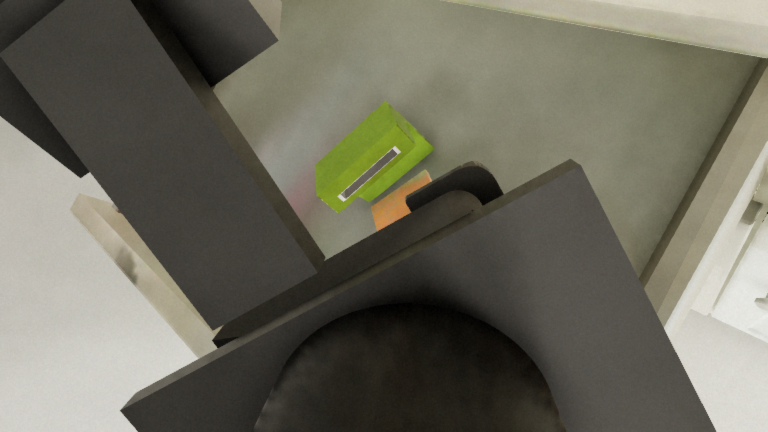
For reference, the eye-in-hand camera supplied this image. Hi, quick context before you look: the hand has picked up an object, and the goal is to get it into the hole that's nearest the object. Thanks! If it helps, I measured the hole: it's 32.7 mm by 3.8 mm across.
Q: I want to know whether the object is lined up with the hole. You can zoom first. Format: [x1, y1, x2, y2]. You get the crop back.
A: [320, 90, 520, 290]
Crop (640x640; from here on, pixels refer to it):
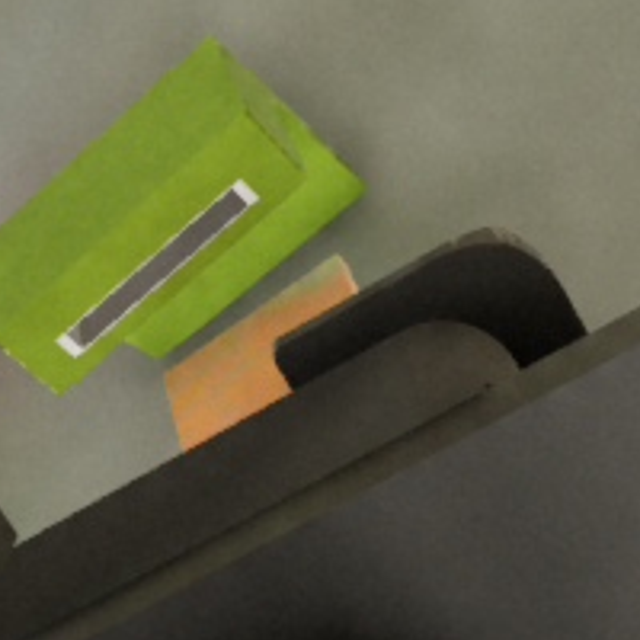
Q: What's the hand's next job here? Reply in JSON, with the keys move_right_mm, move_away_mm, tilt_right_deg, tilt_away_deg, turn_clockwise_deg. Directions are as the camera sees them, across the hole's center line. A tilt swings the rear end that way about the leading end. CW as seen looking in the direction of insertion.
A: {"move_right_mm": -11.2, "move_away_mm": -11.0, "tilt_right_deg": 0, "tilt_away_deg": -10, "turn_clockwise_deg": -3}
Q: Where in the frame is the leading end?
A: (252, 320)
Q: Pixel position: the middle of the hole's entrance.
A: (155, 270)
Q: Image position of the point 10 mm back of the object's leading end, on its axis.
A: (267, 364)
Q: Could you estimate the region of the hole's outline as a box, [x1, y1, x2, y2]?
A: [65, 187, 248, 349]
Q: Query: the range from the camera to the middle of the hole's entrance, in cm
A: 22.2 cm
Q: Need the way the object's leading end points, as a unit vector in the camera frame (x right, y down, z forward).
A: [-0.19, -0.66, 0.73]
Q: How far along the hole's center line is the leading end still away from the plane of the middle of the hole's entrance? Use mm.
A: 3.3 mm
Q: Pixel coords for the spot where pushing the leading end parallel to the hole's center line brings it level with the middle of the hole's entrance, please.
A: (248, 309)
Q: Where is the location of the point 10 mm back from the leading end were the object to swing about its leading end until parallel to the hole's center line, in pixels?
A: (265, 354)
